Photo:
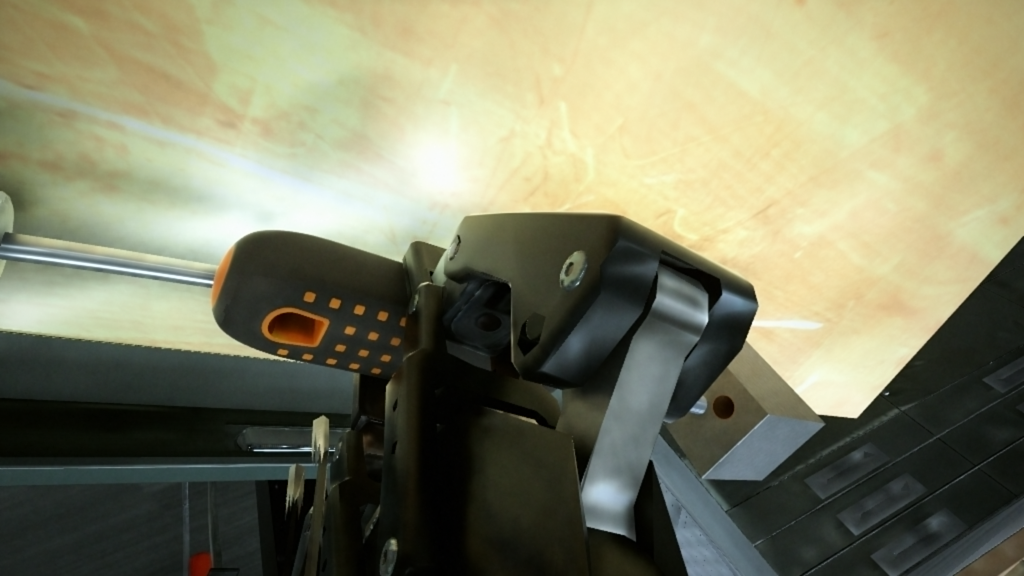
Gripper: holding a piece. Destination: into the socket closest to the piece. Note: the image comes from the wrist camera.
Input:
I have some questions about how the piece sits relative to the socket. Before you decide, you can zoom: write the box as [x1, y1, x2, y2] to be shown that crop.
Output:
[660, 350, 760, 450]
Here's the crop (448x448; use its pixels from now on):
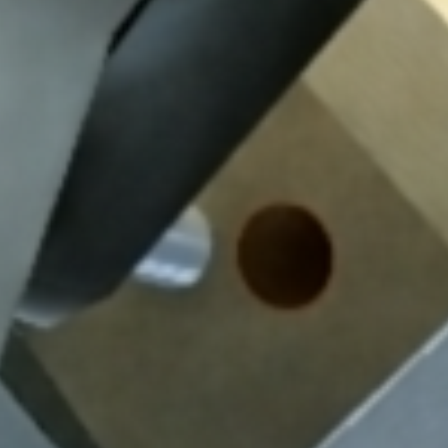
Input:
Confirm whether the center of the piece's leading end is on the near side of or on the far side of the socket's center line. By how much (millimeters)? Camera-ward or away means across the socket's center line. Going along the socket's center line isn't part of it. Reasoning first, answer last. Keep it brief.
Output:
Leading end at (178, 245), socket at (284, 255)
Gap along the axis ≈ 20.7 mm
Pushed straight in, it lands at (303, 265)
Its miss has a component of 19.7 px to the near side
Scale that way ≈ 9.64 px/mm
Offset = 19.7 / 9.64 = 2.0 mm
Answer: 2.0 mm to the near side
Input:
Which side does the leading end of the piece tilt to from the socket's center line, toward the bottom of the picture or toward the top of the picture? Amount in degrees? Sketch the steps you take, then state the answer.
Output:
Leading end at (178, 245)
10 mm back along its center line: (104, 225)
If it were straight, that would be at (113, 234)
The difference has a component of 8.0 px toward the top of the picture
At about 11.42 px/mm, that's 8.0 / 11.42 = 0.7 mm
Its rear end leans asin(0.7 / 10) = 4° that way, so its leading end points toward the bottom of the picture
Answer: 4 deg down
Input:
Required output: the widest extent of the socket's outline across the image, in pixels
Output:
106
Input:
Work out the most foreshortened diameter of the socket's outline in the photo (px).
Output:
95
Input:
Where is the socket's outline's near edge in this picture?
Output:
(333, 263)
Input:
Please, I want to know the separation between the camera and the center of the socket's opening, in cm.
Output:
26.1 cm
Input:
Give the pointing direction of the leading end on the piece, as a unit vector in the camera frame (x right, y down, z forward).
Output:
[0.82, 0.28, 0.49]
